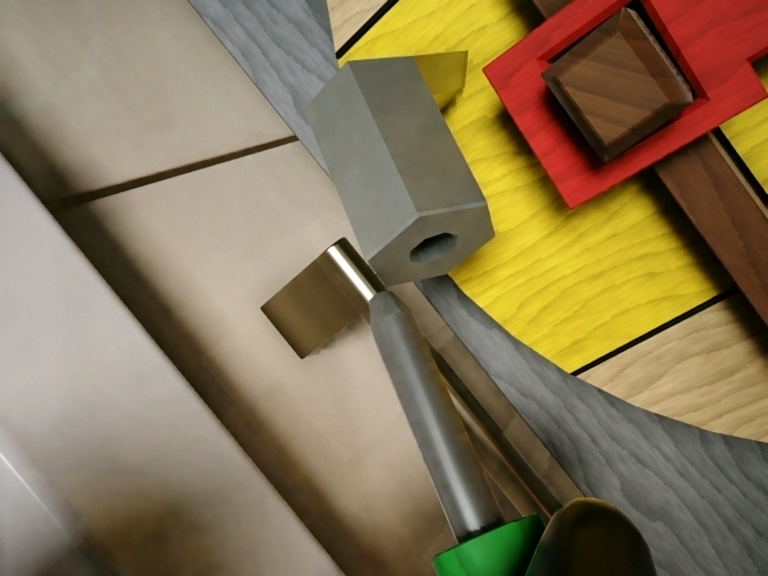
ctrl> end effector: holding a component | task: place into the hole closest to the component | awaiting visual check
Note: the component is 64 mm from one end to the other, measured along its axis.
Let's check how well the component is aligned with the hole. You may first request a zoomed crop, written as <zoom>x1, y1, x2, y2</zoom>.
<zoom>230, 200, 510, 480</zoom>
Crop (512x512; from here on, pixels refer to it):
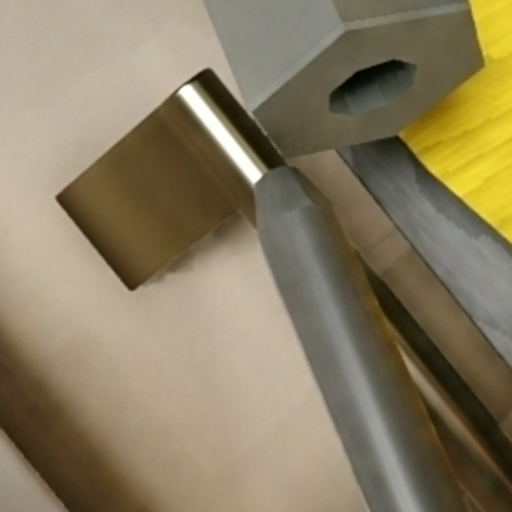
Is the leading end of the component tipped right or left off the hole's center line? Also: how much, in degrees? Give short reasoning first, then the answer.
Leading end at (274, 176)
20 mm back along its center line: (365, 387)
If it were straight, that would be at (361, 388)
The difference has a component of 4.0 px right
At about 12.5 px/mm, that's 4.0 / 12.5 = 0.3 mm
Its rear end leans asin(0.3 / 20) = 1° that way, so its leading end points left
Answer: 1° left
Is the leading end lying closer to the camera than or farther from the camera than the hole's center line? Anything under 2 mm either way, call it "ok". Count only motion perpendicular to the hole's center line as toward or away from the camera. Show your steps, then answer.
Leading end at (274, 176), hole at (372, 88)
Gap along the axis ≈ 1.9 mm
Pushed straight in, it lands at (266, 157)
Its miss has a component of 20.8 px farther from the camera
Scale that way ≈ 4.99 px/mm
Offset = 20.8 / 4.99 = 4.2 mm
Answer: farther
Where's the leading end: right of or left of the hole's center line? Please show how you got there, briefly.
Leading end at (274, 176), hole at (372, 88)
Gap along the axis ≈ 1.9 mm
Pushed straight in, it lands at (266, 157)
Its miss has a component of 124.5 px left
Scale that way ≈ 11.72 px/mm
Offset = 124.5 / 11.72 = 10.6 mm
Answer: left
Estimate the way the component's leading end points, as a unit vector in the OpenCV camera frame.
[-0.36, -0.84, 0.41]
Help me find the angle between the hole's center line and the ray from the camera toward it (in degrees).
64
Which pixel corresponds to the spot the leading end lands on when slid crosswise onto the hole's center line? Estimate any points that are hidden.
(381, 107)
